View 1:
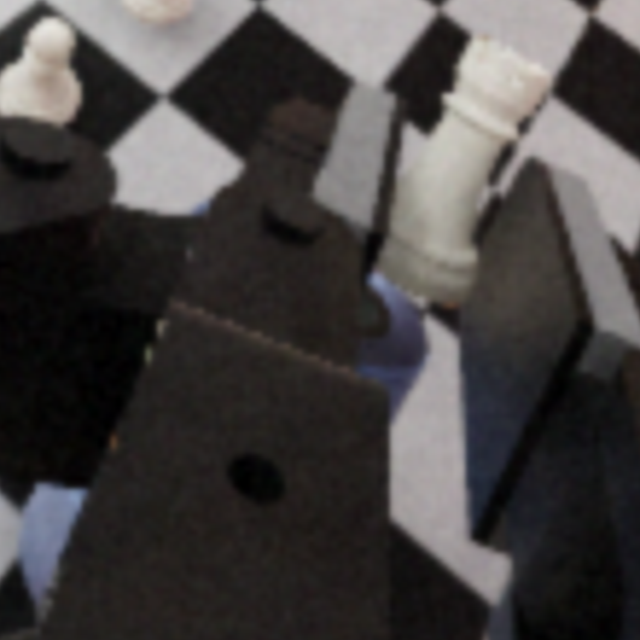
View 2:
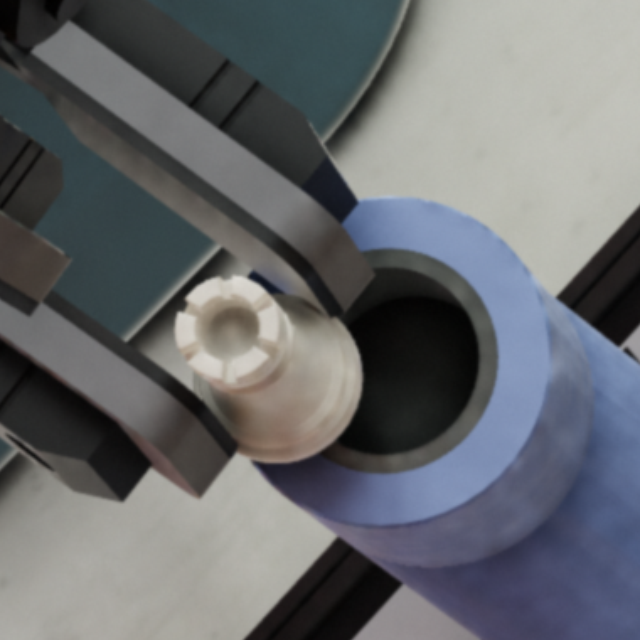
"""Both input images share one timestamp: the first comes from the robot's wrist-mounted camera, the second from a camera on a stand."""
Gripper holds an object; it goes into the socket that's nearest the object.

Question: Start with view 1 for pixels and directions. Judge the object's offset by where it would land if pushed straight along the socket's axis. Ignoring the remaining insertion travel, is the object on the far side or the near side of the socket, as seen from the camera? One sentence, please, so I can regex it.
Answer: It is on the near side.
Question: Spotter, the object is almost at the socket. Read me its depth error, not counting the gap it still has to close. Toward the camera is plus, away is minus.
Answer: +4.0 mm
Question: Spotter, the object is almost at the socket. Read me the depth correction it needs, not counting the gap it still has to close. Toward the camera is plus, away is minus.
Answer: -4.0 mm
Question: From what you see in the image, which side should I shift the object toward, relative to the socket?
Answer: The left
